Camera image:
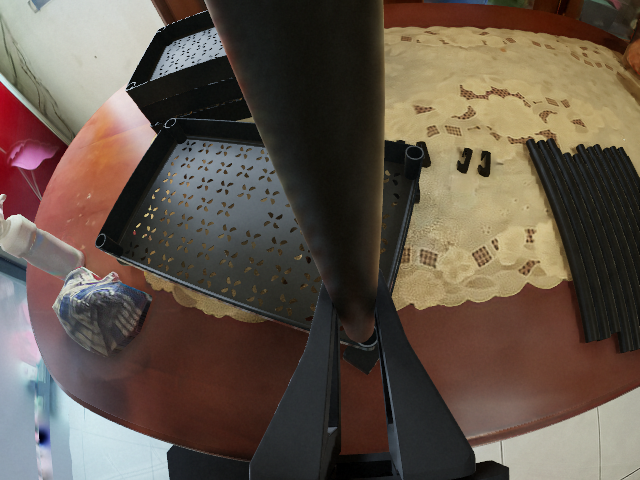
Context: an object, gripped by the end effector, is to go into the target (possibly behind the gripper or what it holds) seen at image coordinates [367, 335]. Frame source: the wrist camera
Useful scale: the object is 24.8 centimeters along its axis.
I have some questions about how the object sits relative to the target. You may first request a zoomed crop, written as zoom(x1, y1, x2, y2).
zoom(320, 300, 420, 400)
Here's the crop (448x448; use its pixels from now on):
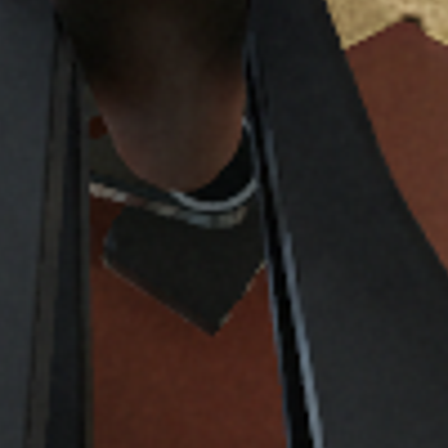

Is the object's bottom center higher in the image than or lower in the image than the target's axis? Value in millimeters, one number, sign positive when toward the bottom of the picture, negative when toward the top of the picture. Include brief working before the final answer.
Bottom at (180, 145), target at (212, 158)
Gap along the axis ≈ 29.3 mm
Pushed straight in, it lands at (187, 172)
Its miss has a component of 12.7 px toward the bottom of the picture
Scale that way ≈ 6.11 px/mm
Offset = 12.7 / 6.11 = 2.1 mm
Answer: 2.1
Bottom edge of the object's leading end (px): (182, 192)
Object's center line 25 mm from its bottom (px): (175, 114)
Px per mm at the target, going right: 6.2
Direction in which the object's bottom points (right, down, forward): [0.14, 0.42, 0.89]
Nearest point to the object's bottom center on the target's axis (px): (209, 129)
